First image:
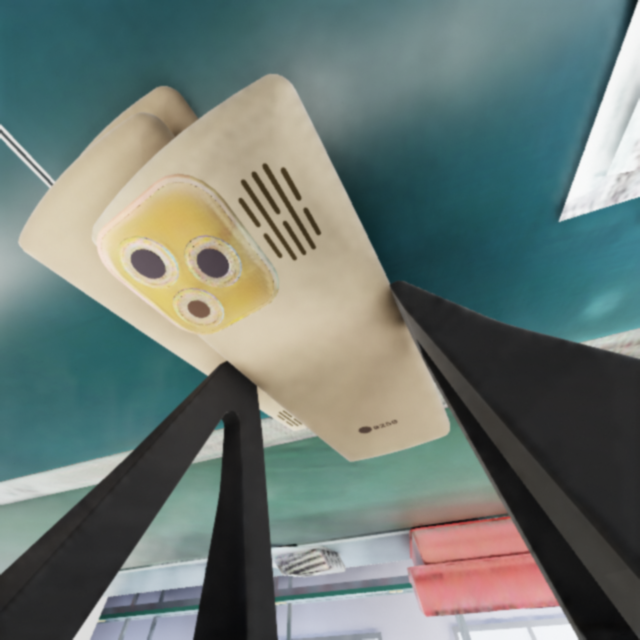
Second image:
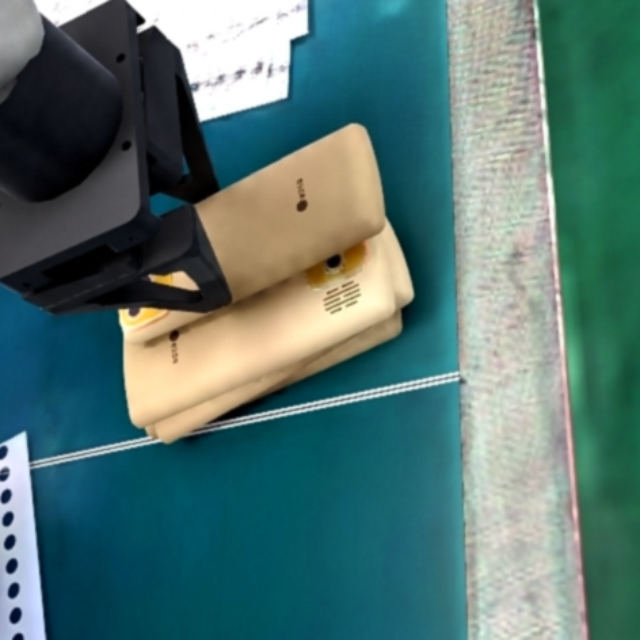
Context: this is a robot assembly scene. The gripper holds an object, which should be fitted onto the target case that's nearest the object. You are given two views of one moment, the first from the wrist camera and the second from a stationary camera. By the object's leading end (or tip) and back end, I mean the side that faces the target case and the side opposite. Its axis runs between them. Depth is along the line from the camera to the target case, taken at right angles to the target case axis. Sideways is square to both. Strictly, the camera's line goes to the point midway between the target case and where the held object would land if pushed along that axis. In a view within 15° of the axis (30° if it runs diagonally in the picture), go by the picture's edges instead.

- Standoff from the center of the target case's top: 8.0 mm
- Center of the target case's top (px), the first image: [250, 354]
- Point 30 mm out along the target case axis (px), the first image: [231, 432]
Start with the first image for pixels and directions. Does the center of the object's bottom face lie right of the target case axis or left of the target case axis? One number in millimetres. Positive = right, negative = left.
29.8
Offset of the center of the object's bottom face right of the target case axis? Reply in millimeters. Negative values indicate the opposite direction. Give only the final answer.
29.8
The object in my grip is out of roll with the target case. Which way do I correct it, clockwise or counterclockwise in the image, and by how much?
Counterclockwise, by 2°.
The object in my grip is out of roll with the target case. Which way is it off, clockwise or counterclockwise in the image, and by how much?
Clockwise, by 2°.
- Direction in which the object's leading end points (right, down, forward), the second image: [0.51, 0.37, 0.78]
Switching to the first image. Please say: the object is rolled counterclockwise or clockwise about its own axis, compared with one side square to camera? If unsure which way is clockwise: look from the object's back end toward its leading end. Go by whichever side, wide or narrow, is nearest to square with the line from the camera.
Counterclockwise
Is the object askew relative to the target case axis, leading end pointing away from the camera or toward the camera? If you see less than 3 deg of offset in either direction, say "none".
none
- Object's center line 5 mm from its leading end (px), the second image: [238, 235]
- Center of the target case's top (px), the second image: [241, 313]
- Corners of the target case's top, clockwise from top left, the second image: [120, 324], [358, 205], [381, 300], [128, 417]
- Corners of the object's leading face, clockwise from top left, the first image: [82, 225], [285, 42], [451, 421], [346, 451]
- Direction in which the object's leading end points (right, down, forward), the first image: [-0.04, -0.60, 0.80]
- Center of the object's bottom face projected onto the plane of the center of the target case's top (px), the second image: [255, 247]
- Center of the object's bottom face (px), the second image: [245, 239]
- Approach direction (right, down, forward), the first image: [-0.06, -0.62, 0.78]
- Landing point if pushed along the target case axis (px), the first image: [330, 342]
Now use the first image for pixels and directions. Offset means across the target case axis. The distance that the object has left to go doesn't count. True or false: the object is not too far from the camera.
True
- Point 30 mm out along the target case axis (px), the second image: [199, 286]
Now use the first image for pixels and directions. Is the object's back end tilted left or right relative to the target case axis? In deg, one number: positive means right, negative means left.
-1
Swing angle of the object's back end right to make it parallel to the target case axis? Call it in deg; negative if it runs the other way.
1
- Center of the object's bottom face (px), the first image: [332, 358]
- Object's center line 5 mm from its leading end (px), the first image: [333, 369]
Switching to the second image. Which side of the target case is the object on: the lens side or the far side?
the far side
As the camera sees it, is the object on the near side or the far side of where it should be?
the far side
